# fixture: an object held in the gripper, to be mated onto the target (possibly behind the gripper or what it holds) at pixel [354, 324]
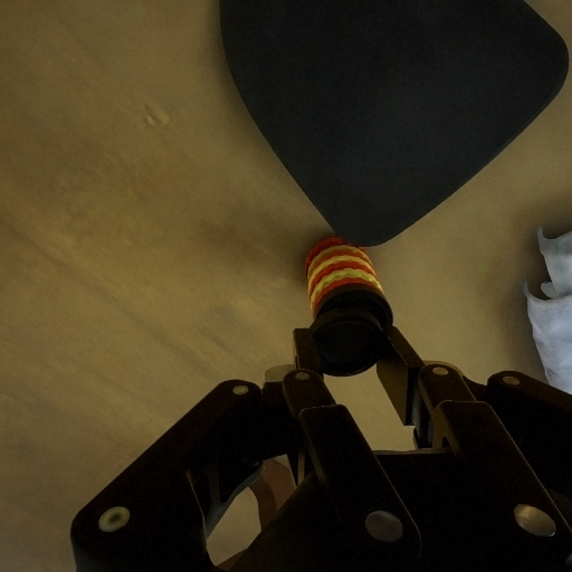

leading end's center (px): (343, 338)
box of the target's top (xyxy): [315, 290, 393, 356]
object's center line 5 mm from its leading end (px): (345, 346)
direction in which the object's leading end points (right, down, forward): [-0.06, -0.53, 0.85]
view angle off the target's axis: 36.0°
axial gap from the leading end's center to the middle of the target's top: 2.2 mm
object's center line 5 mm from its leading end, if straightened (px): (345, 345)
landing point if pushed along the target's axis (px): (342, 334)

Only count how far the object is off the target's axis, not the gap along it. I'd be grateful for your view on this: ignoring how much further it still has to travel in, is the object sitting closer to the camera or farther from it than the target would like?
farther

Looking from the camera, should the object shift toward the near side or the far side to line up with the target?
Near side

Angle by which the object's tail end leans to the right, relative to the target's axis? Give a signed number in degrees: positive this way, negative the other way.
0.1

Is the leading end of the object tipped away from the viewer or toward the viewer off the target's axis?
toward

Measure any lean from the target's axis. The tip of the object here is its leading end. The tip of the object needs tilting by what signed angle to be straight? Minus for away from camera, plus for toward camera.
-3.0°
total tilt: 3.0°
